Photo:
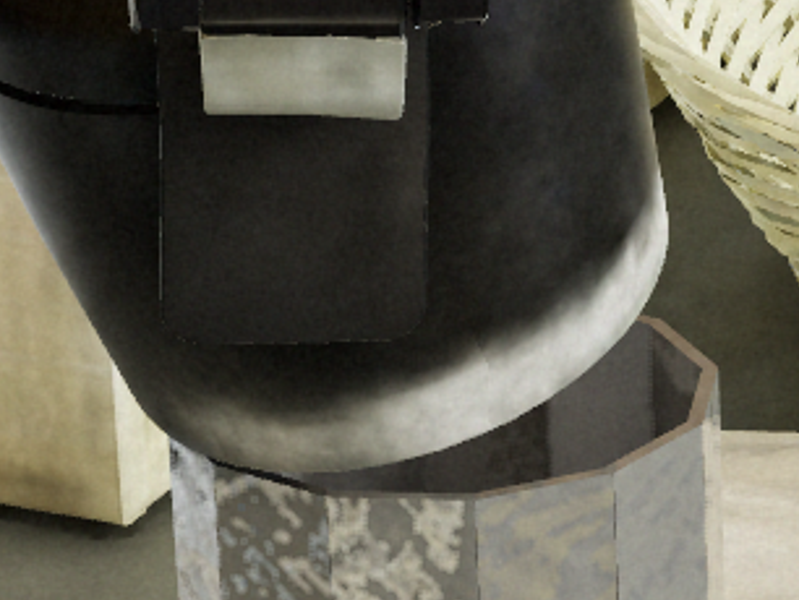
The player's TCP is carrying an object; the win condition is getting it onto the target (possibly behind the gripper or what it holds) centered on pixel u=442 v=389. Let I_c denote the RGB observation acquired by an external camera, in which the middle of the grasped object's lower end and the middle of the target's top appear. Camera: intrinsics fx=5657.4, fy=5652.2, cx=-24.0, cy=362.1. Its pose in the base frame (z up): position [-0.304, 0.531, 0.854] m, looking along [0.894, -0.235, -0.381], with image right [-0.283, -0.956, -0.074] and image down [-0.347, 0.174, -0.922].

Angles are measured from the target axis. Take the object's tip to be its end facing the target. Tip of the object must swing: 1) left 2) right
1
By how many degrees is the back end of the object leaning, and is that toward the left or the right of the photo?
14°, toward the left.
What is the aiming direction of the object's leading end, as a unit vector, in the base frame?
[0.13, -0.29, -0.95]
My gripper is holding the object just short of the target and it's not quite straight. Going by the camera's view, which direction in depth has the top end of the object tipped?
Toward the camera
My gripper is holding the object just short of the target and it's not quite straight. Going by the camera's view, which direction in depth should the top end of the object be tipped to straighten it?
Away from the camera
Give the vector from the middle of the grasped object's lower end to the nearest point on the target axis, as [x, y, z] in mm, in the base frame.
[-1.2, -3.6, 0.0]
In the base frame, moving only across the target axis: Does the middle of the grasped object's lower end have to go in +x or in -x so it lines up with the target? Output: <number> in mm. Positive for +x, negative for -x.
-1
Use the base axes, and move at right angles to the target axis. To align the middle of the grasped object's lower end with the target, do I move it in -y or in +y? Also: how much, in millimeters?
-y, 4 mm
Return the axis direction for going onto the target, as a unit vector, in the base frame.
[0.00, 0.00, -1.00]
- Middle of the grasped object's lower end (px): (396, 297)
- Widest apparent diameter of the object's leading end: 564 px
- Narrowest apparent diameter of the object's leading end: 313 px
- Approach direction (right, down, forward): [0.07, 0.92, 0.38]
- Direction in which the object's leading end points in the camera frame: [0.32, 0.78, 0.55]
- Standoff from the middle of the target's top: 9 mm
